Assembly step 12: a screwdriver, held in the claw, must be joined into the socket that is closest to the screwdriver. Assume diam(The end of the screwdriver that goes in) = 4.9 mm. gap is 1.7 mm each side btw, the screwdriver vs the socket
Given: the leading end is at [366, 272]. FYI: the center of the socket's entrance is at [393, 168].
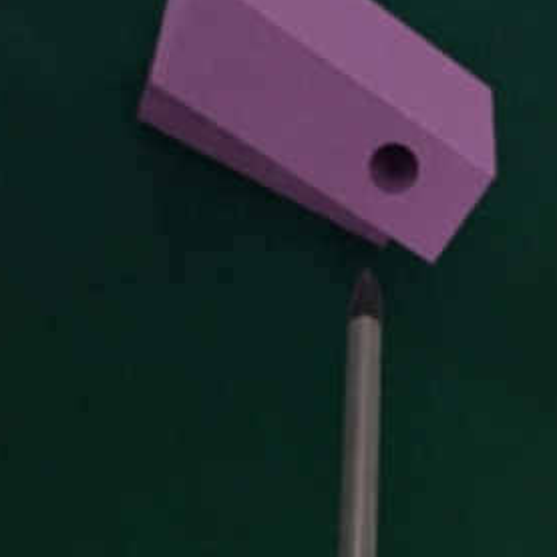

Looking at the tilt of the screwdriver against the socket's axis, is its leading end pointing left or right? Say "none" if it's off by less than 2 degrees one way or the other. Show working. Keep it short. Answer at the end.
Leading end at [366, 272]
50 mm back along its center line: [356, 502]
If it were straight, that would be at [356, 498]
The difference has a component of 0.7 px left
At about 7.55 px/mm, that's 0.7 / 7.55 = 0.1 mm
Its back end leans asin(0.1 / 50) = 0° that way
Answer: none

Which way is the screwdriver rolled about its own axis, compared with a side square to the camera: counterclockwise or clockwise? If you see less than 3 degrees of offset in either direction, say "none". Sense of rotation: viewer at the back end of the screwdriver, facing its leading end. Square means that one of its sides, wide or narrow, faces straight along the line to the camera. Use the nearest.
clockwise

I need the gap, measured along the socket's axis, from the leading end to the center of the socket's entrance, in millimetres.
28.6 mm

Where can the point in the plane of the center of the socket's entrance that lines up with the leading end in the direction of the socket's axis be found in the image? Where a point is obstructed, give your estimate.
[370, 168]

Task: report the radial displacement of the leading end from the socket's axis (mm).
3.8 mm
